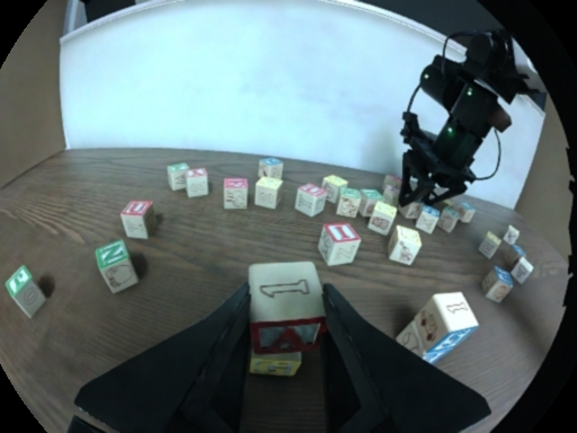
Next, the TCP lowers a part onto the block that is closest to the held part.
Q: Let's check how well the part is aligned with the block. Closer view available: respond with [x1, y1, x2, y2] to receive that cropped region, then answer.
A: [200, 273, 360, 433]
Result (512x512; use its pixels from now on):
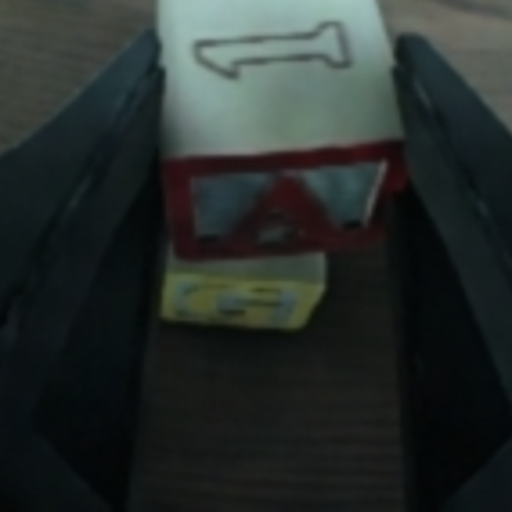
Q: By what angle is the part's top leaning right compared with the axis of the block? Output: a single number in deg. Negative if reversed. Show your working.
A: Leading end at (267, 170)
30 mm back along its center line: (278, 49)
If it were straight, that would be at (295, 54)
The difference has a component of 18.5 px left
At about 8.15 px/mm, that's 18.5 / 8.15 = 2.3 mm
Its top leans asin(2.3 / 30) = 4° that way, so its leading end points right
=> -4
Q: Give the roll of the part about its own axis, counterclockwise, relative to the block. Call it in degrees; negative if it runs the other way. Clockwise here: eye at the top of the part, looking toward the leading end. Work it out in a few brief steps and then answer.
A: Across its leading end, its midline runs from (173, 175) to (359, 162)
Matched to the block, that would run from (173, 164) to (361, 173)
So it's rolled about 8° counterclockwise
=> +8
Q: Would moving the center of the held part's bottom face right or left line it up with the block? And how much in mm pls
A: 2.4 mm left
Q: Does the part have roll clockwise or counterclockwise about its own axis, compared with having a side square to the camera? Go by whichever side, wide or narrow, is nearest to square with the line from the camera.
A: Counterclockwise
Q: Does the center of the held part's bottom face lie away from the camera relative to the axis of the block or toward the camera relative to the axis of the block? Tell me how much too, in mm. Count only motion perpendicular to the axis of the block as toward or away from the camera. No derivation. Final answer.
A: 5.0 mm toward
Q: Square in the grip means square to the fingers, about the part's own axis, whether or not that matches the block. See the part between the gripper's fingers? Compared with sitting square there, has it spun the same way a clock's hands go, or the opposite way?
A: It has spun the opposite way to a clock's hands, by 8°.
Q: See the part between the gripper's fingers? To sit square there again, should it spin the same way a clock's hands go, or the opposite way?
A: It should spin the same way as a clock's hands, by 8°.
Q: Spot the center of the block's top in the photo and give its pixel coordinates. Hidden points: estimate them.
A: (245, 205)
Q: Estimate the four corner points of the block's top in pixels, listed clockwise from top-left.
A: (174, 129), (322, 142), (325, 285), (156, 272)
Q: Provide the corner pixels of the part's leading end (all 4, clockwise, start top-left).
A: (170, 98), (342, 88), (379, 246), (177, 263)
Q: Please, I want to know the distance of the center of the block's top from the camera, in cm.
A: 13.7 cm
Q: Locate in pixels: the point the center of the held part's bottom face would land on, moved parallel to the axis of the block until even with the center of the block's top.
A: (252, 231)
